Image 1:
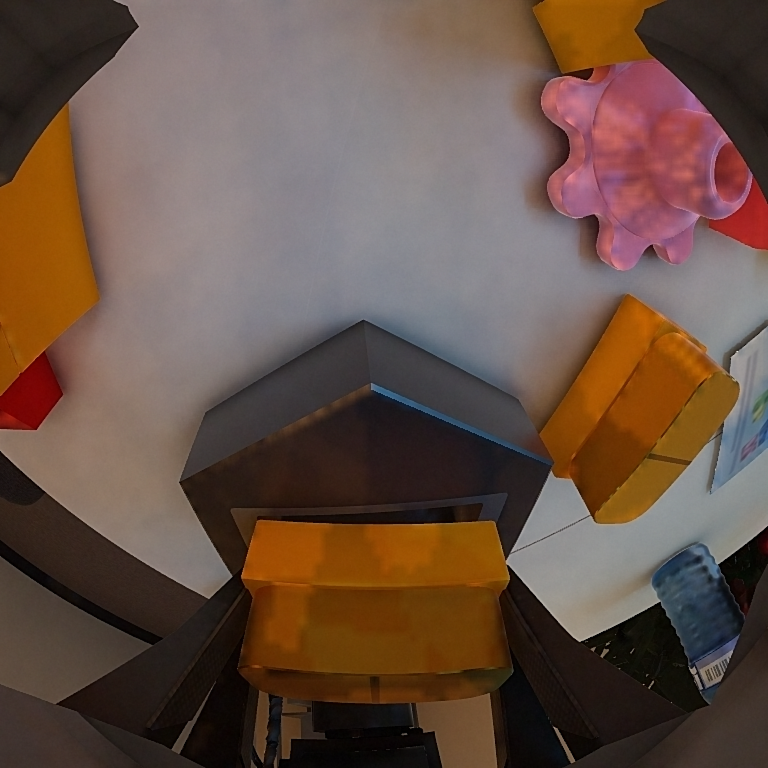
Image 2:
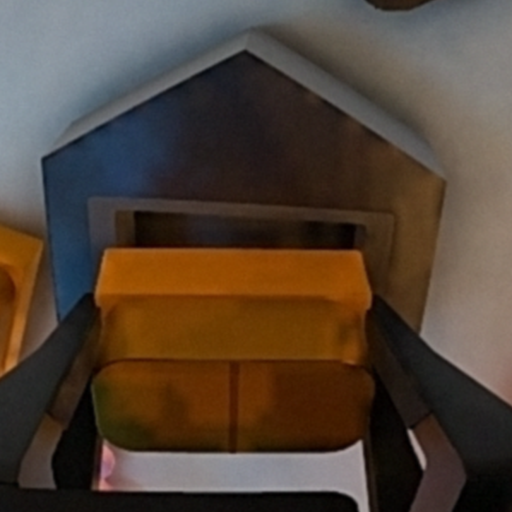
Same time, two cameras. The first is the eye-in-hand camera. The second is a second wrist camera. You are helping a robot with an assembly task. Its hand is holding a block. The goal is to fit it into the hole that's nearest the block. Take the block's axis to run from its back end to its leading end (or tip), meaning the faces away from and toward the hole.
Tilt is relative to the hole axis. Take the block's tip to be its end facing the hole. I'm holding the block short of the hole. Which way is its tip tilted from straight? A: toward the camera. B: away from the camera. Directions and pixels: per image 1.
B
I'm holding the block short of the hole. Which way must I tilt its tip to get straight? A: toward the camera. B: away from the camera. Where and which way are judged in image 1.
A
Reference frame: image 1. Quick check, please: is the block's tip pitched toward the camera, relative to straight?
No
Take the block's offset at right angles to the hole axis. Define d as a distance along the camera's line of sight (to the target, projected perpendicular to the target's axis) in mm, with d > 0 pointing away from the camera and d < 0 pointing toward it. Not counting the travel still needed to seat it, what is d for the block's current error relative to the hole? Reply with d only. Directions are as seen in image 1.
-3.9
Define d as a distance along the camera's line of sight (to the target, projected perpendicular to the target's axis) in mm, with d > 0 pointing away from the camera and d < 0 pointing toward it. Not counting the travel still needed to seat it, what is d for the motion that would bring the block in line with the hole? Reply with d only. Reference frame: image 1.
3.9
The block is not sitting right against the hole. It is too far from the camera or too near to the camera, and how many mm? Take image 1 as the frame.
Too near to the camera, by 3.9 mm.
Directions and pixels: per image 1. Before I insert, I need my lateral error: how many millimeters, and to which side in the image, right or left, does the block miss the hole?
0.8 mm, right
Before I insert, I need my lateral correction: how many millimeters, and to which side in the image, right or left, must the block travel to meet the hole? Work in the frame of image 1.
0.8 mm, left
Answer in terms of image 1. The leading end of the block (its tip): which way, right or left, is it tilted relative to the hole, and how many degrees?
Right, 5°
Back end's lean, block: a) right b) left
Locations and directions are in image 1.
b
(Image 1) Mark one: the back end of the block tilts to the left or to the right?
left
